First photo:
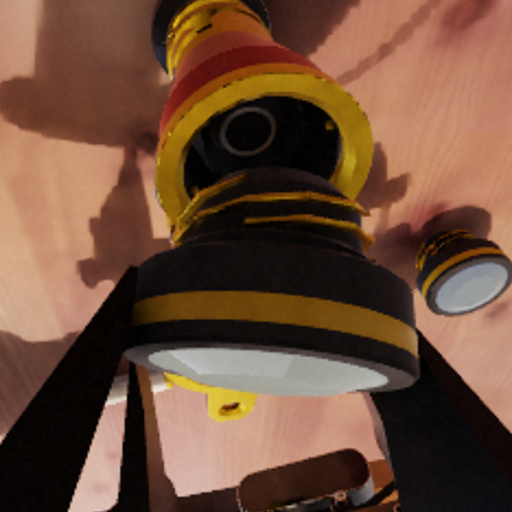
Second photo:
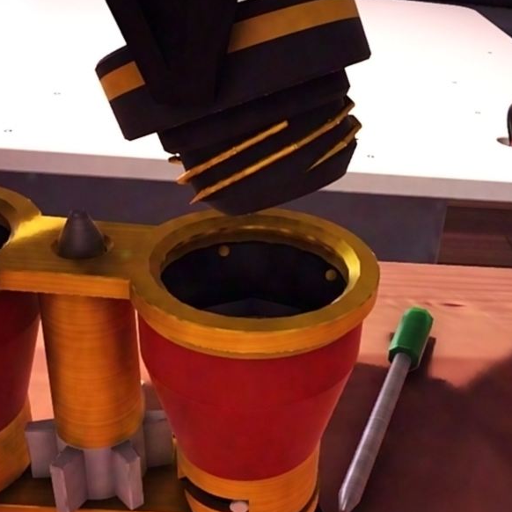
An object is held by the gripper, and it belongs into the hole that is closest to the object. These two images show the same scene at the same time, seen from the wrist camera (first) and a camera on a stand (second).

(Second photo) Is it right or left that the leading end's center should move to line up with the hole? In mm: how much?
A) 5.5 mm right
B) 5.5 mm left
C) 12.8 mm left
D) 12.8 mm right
B
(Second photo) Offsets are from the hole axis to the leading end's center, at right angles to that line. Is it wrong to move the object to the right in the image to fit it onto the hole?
Yes
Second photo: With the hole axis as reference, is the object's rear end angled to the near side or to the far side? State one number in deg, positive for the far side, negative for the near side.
16
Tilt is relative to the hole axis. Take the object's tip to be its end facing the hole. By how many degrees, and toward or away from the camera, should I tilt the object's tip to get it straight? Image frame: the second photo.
16 degrees, away from the camera.
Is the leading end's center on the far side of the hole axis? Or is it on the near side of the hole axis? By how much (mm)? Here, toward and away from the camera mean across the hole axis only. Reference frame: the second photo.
2.2 mm to the far side
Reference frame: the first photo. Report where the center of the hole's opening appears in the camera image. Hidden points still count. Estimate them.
[267, 175]
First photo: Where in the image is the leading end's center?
[275, 199]
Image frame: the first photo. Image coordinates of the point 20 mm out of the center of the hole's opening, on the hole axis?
[289, 231]
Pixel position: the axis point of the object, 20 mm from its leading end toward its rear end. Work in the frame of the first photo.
[269, 290]
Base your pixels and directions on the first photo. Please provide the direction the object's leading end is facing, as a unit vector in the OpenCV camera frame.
[0.10, -0.88, 0.46]
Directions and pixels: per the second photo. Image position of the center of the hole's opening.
[257, 259]
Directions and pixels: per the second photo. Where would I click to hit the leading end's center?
[286, 192]
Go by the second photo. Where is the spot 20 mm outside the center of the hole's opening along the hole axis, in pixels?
[259, 174]
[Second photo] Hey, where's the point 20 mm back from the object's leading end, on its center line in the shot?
[251, 99]
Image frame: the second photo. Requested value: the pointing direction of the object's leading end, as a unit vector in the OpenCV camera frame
[0.31, 0.91, 0.27]
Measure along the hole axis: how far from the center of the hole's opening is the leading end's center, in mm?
15.4 mm
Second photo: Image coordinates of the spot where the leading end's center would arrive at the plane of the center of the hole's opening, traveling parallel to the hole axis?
[282, 255]
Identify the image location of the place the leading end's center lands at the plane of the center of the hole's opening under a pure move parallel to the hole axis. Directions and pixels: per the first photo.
[259, 157]
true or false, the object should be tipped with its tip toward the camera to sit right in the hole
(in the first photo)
false
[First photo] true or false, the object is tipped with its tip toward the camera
true
